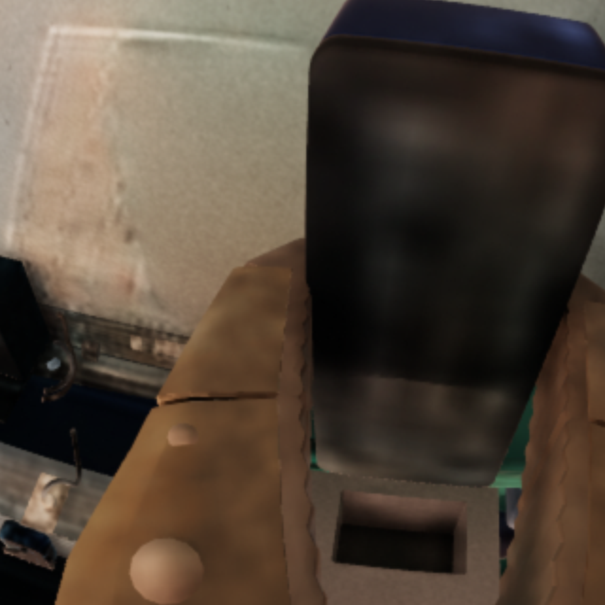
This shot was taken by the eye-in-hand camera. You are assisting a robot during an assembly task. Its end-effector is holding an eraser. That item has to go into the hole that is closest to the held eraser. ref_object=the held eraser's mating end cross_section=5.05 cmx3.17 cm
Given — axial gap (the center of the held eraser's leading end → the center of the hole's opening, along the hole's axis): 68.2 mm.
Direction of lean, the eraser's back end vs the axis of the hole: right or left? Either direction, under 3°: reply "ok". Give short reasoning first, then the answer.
Leading end at [408, 437]
50 mm back along its center line: [428, 326]
If it were straight, that would be at [428, 324]
The difference has a component of 0.2 px right
At about 4.24 px/mm, that's 0.2 / 4.24 = 0.0 mm
Its back end leans asin(0.0 / 50) = 0° that way
Answer: ok
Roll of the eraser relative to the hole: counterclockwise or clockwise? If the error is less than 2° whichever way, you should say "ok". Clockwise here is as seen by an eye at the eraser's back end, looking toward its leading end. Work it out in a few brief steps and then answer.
Across its leading end, its midline runs from [328, 427] to [487, 444]
Matched to the hole, that would run from [328, 427] to [487, 444]
So it's rolled about 0°
Answer: ok
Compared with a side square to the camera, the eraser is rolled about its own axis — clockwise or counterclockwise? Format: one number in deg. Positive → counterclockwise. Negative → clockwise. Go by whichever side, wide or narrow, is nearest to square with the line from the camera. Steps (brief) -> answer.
Across its leading end, its midline runs from [328, 427] to [487, 444]
Square to the camera, that would run from [329, 422] to [487, 450]
So it's rolled about 5° counterclockwise
Answer: 5
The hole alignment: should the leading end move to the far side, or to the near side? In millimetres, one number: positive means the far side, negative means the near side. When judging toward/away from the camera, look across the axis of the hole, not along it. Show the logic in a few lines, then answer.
Leading end at [408, 437], hole at [401, 532]
Gap along the axis ≈ 68.2 mm
Pushed straight in, it lands at [391, 526]
Its miss has a component of 3.5 px to the far side
Scale that way ≈ 2.26 px/mm
Offset = 3.5 / 2.26 = 1.5 mm
Answer: -1.5
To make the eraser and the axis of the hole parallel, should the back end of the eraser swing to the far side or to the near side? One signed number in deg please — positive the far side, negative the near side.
0
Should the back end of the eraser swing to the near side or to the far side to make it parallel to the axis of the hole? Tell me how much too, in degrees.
0°
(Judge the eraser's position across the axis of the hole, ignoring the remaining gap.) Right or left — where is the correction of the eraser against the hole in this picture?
Right
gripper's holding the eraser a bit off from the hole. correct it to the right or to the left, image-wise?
to the right
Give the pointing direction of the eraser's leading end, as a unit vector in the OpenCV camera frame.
[-0.10, 0.78, 0.61]
